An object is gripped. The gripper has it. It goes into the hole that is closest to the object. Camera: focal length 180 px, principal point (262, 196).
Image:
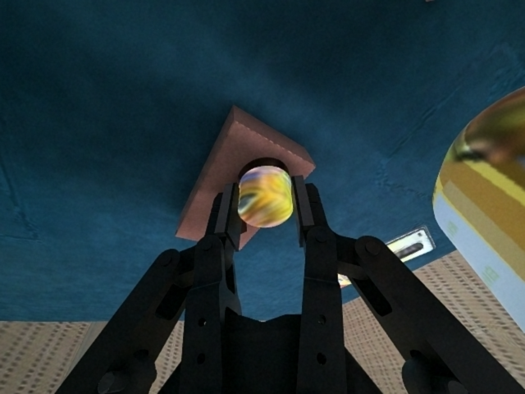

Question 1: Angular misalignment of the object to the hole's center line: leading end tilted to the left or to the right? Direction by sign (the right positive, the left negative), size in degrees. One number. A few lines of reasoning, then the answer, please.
Leading end at (265, 185)
20 mm back along its center line: (265, 209)
If it were straight, that would be at (270, 206)
The difference has a component of 4.7 px to the left
At about 1.67 px/mm, that's 4.7 / 1.67 = 2.8 mm
Its tail end leans asin(2.8 / 20) = 8° that way, so its leading end points to the right
Answer: 8
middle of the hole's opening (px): (263, 180)
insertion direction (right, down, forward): [-0.13, -0.67, 0.73]
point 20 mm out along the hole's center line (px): (267, 199)
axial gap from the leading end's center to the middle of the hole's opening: 6.0 mm
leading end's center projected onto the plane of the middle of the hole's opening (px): (263, 180)
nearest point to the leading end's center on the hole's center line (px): (264, 185)
